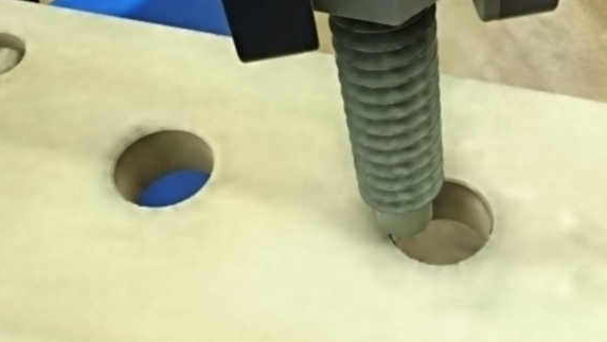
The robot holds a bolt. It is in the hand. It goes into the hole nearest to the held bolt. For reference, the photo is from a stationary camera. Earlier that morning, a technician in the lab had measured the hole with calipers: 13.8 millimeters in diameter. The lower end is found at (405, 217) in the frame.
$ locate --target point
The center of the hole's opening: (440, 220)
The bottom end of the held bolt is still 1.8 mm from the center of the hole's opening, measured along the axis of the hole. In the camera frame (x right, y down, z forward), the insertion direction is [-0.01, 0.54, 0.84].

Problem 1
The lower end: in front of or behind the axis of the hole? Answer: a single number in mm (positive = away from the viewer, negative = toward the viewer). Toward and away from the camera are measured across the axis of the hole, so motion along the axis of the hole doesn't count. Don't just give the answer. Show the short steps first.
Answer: Lower end at (405, 217), hole at (440, 220)
Gap along the axis ≈ 1.8 mm
Pushed straight in, it lands at (405, 224)
Its miss has a component of 2.8 px toward the viewer
Scale that way ≈ 6.03 px/mm
Offset = 2.8 / 6.03 = 0.5 mm
Answer: -0.5
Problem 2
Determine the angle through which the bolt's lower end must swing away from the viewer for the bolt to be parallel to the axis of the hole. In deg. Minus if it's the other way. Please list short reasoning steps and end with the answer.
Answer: Lower end at (405, 217)
30 mm back along its center line: (386, 48)
If it were straight, that would be at (390, 56)
The difference has a component of 8.0 px away from the viewer
At about 6.8 px/mm, that's 8.0 / 6.8 = 1.2 mm
Its tail end leans asin(1.2 / 30) = 2° that way, so its lower end points toward the viewer
Answer: 2
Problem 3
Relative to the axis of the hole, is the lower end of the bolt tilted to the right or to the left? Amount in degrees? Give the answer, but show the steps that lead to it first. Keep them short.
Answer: Lower end at (405, 217)
30 mm back along its center line: (386, 48)
If it were straight, that would be at (390, 56)
The difference has a component of 4.4 px to the left
At about 9.49 px/mm, that's 4.4 / 9.49 = 0.5 mm
Its tail end leans asin(0.5 / 30) = 1° that way, so its lower end points to the right
Answer: right, 1 degree
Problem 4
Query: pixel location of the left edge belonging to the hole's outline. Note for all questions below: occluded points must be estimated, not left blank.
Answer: (388, 222)
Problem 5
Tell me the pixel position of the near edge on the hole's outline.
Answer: (443, 263)
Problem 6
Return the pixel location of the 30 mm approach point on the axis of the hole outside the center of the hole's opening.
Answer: (435, 63)
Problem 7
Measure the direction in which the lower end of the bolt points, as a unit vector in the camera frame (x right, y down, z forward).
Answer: [0.00, 0.57, 0.82]
